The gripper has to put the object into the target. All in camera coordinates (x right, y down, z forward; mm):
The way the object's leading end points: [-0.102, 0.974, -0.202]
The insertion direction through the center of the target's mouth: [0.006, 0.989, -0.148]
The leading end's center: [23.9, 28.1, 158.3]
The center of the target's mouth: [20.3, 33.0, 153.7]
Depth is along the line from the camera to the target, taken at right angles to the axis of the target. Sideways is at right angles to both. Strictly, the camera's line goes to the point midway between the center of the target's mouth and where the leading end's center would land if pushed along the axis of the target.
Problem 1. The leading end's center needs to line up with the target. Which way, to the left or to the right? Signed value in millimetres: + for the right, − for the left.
-3
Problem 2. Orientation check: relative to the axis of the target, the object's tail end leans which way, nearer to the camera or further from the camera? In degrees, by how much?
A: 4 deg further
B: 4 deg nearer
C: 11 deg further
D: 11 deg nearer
A
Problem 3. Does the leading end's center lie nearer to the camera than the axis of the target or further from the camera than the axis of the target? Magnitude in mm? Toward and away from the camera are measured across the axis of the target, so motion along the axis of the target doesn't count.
further, 4 mm
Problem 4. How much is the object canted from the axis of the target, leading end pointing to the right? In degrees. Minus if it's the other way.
-6
